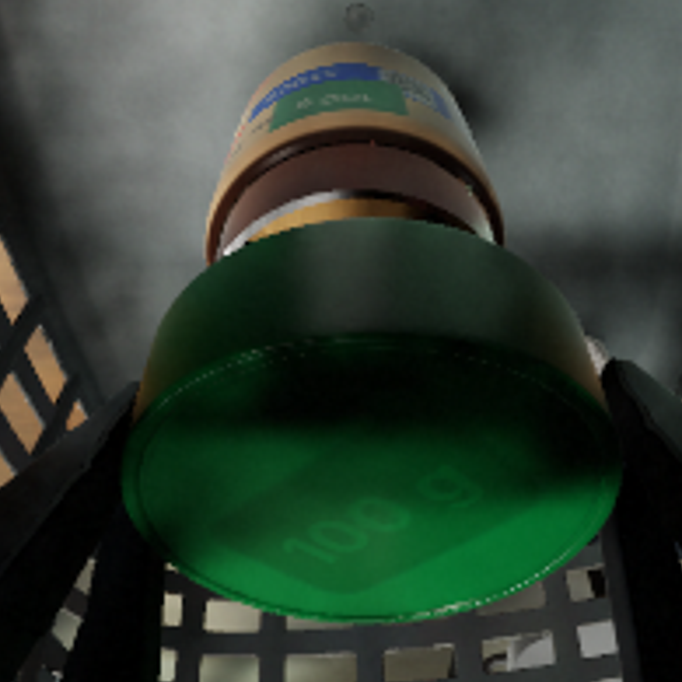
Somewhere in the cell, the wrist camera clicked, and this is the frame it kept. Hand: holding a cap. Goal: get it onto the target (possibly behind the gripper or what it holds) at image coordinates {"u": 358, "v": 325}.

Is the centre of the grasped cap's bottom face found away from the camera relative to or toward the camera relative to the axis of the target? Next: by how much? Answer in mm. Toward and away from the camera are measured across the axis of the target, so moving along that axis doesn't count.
toward, 8.5 mm
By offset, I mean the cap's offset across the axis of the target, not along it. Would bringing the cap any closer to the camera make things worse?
Yes
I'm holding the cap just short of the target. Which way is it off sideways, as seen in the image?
Right.
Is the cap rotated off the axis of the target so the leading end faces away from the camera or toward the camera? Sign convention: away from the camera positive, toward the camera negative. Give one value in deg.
0
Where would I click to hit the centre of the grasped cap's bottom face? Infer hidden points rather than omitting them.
x=369, y=408
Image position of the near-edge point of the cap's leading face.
x=362, y=216
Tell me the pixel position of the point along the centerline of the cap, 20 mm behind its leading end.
x=372, y=520
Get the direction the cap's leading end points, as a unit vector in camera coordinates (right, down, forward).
[-0.03, -0.60, 0.80]
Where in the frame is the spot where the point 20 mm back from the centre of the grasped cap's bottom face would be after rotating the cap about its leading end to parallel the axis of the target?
x=375, y=519
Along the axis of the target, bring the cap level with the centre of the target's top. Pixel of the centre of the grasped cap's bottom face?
x=363, y=289
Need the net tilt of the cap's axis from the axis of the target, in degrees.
1 degree
